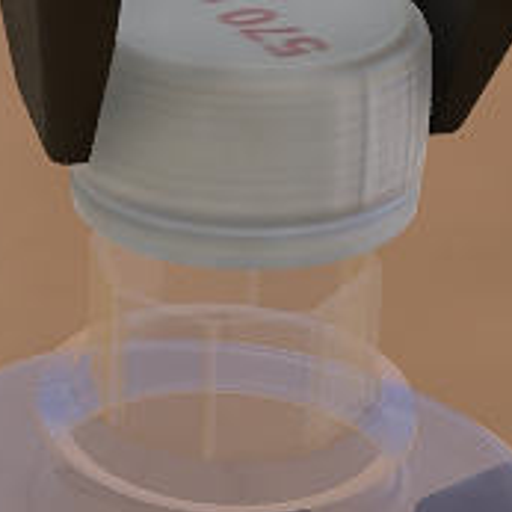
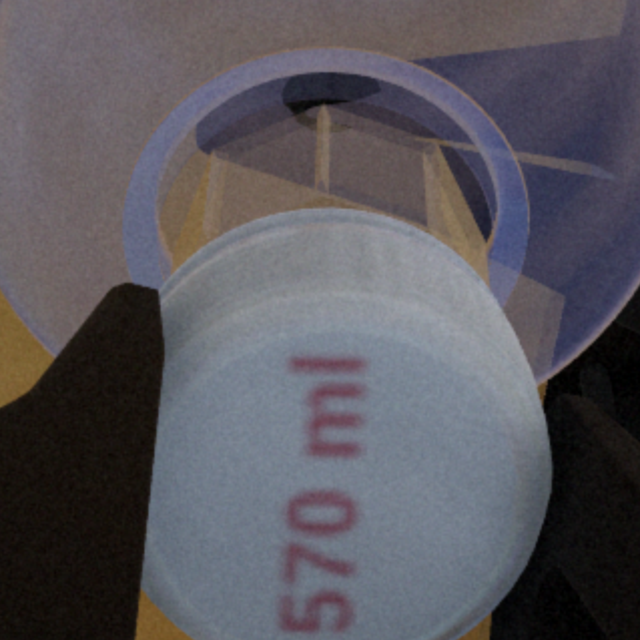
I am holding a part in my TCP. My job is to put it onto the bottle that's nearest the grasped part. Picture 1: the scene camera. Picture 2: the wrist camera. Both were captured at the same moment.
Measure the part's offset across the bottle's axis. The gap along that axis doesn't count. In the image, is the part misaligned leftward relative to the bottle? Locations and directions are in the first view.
No
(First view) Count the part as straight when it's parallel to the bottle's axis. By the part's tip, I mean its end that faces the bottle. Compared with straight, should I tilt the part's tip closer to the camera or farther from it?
Farther from the camera.
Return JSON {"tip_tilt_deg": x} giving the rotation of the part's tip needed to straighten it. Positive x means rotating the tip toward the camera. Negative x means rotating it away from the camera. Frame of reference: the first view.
{"tip_tilt_deg": -7}
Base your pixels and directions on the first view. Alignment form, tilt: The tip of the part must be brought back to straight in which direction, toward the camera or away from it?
The tip must be brought back 7° away from the camera.
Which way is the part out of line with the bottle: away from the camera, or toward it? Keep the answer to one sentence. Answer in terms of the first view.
It is out of line toward the camera.
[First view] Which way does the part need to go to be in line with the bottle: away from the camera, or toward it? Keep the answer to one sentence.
It needs to go away from the camera.
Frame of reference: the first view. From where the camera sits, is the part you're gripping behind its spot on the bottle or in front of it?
In front
